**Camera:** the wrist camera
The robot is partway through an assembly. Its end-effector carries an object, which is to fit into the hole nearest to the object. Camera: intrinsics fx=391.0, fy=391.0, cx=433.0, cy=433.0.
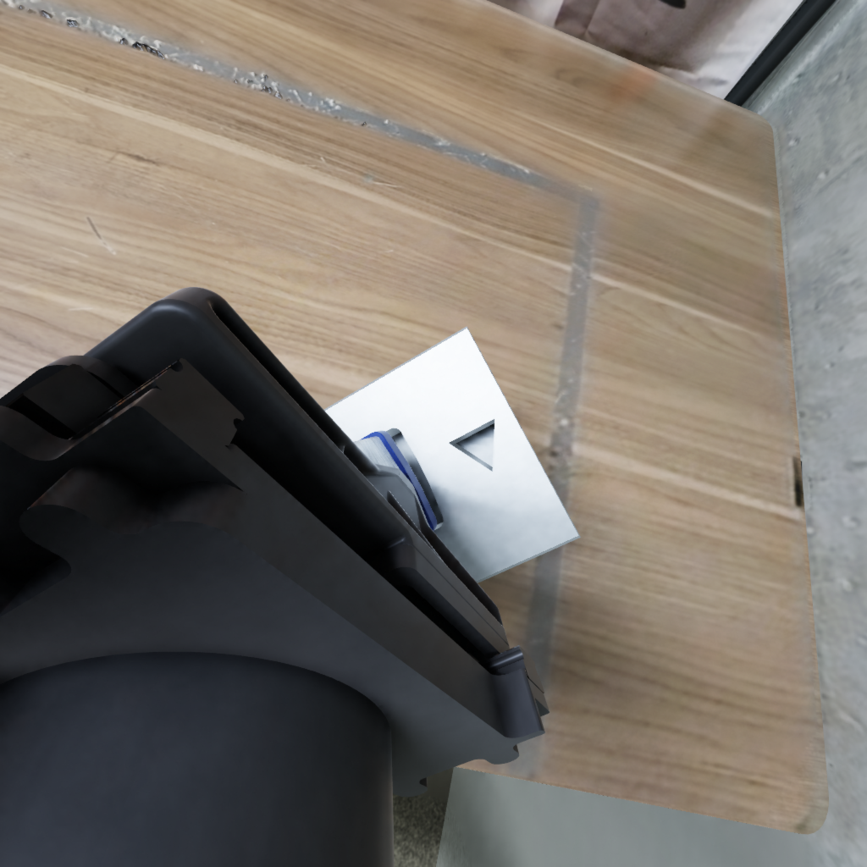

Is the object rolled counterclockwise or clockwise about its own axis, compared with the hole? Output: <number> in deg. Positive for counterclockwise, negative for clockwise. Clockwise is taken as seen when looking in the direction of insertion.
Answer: 1

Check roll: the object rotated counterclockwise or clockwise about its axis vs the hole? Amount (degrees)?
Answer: 1° counterclockwise

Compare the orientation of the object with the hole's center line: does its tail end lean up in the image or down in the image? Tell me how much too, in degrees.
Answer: 7° down

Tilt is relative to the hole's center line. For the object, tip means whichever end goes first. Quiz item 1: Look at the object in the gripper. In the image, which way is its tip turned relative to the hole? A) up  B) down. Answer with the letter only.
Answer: A

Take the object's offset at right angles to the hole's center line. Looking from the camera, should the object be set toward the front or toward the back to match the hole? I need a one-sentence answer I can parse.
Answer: It should be set toward the front.

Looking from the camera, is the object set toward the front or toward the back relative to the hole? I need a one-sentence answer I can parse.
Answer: It is set toward the back.

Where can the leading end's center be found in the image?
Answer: [391, 488]

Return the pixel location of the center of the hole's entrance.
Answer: [398, 485]

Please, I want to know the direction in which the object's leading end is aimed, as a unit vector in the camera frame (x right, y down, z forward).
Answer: [0.17, -0.07, 0.98]

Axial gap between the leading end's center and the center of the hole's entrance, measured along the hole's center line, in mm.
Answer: 5.9 mm

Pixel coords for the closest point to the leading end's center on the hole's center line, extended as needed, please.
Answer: [394, 486]

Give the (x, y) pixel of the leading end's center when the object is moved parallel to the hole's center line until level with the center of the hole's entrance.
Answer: [395, 486]
